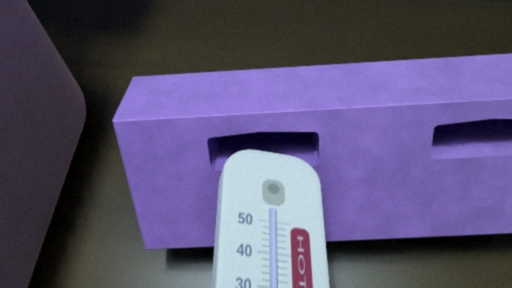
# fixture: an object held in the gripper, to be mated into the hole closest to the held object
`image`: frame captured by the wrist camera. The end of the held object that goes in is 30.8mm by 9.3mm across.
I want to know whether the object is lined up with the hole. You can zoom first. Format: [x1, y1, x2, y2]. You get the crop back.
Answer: [120, 48, 360, 288]
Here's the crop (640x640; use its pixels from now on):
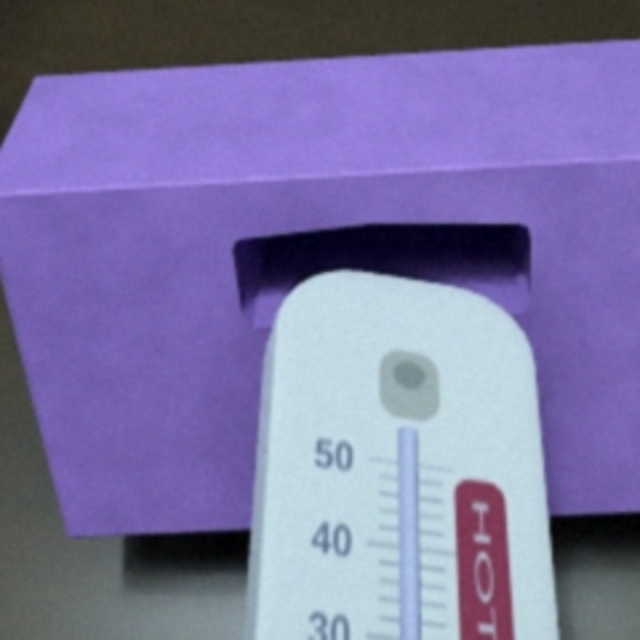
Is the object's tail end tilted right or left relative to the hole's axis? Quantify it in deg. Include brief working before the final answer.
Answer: Leading end at (398, 297)
30 mm back along its center line: (400, 514)
If it were straight, that would be at (401, 463)
The difference has a component of 1.0 px left
At about 9.58 px/mm, that's 1.0 / 9.58 = 0.1 mm
Its tail end leans asin(0.1 / 30) = 0° that way
=> 0°
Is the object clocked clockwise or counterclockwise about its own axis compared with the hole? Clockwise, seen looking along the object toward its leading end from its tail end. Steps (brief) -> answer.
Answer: Across its leading end, its midline runs from (313, 283) to (482, 310)
Matched to the hole, that would run from (311, 300) to (486, 293)
So it's rolled about 17° clockwise
=> clockwise
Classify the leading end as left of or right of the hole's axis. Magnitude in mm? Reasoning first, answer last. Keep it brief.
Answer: Leading end at (398, 297), hole at (383, 273)
Gap along the axis ≈ 2.9 mm
Pushed straight in, it lands at (398, 284)
Its miss has a component of 15.4 px right
Scale that way ≈ 8.19 px/mm
Offset = 15.4 / 8.19 = 1.9 mm
=> right, 1.9 mm
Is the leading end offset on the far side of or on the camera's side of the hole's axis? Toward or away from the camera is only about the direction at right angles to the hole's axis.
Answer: far side
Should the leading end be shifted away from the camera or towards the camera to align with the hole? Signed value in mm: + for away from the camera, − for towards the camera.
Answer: -1.6
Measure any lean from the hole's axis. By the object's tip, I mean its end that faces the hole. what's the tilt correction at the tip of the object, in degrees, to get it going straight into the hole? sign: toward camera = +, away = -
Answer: -16°
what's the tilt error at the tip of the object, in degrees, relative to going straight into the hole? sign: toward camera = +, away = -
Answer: +16°
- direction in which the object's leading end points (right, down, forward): [0.01, -0.75, 0.66]
